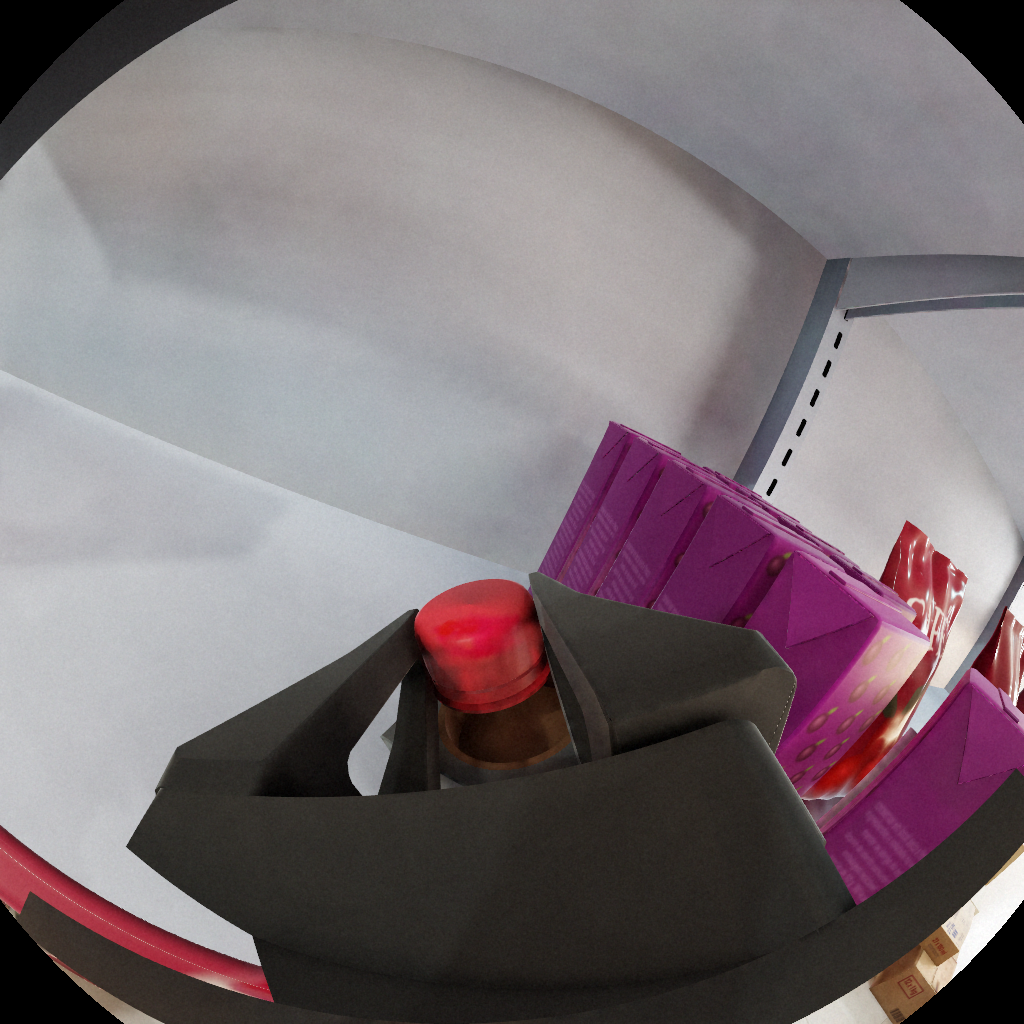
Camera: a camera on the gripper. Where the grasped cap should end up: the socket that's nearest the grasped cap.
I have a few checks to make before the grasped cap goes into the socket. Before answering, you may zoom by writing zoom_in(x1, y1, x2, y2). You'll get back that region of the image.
zoom_in(350, 590, 590, 830)
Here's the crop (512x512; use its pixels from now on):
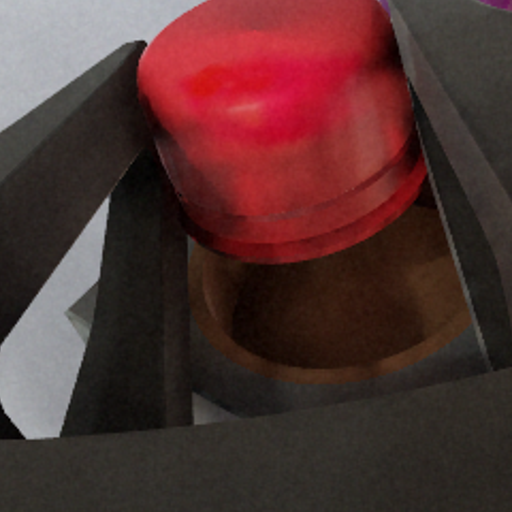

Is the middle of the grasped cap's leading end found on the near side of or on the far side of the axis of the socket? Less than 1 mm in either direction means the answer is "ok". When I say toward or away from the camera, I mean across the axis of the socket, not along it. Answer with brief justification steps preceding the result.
Leading end at [304, 174], socket at [346, 247]
Gap along the axis ≈ 12.6 mm
Pushed straight in, it lands at [328, 240]
Its miss has a component of 11.8 px to the far side
Scale that way ≈ 5.42 px/mm
Offset = 11.8 / 5.42 = 2.2 mm
=> far side

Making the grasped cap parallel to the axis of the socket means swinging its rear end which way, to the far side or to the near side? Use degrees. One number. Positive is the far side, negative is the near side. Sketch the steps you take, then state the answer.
Leading end at [304, 174]
20 mm back along its center line: [258, 38]
If it were straight, that would be at [258, 46]
The difference has a component of 8.6 px to the far side
At about 4.84 px/mm, that's 8.6 / 4.84 = 1.8 mm
Its rear end leans asin(1.8 / 20) = 5° that way, so its leading end points to the near side
=> -5

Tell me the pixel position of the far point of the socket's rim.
[312, 157]

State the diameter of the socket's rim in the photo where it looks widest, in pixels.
301 px

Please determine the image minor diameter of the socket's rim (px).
212 px

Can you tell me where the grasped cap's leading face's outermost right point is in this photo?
[430, 131]

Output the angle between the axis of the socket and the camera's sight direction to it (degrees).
44°

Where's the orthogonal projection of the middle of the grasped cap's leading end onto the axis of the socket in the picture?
[322, 180]

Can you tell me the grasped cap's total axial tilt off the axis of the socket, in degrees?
5°

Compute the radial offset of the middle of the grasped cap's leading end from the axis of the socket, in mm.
2.8 mm
